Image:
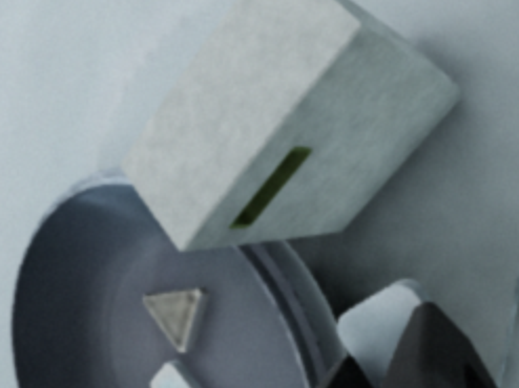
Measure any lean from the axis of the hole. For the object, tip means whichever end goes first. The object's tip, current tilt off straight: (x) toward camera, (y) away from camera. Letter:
x

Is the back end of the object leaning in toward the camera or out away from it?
away

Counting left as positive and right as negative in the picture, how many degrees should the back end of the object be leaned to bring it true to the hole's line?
-10.5°

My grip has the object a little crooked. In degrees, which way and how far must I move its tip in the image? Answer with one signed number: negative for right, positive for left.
10.5°

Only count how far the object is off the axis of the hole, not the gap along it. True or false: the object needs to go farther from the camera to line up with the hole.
False

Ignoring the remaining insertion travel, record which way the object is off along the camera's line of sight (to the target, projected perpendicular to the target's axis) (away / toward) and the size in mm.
Away, 5 mm

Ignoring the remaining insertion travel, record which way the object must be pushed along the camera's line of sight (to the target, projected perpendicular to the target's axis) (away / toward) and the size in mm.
Toward, 5 mm
